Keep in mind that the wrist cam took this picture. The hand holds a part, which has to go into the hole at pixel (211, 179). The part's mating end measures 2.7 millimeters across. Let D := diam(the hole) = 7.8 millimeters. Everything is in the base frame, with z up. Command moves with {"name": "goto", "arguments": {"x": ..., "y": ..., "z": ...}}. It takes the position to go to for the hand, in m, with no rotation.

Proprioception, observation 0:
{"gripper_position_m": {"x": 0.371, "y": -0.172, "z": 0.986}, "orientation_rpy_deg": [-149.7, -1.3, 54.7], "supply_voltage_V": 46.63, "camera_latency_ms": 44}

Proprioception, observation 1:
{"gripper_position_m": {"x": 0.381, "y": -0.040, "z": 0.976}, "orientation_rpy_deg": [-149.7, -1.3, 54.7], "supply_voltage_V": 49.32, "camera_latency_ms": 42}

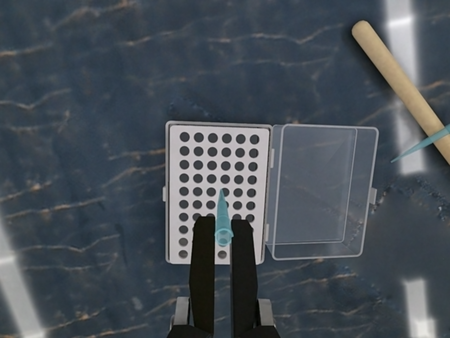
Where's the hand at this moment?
{"x": 0.381, "y": -0.040, "z": 0.976}
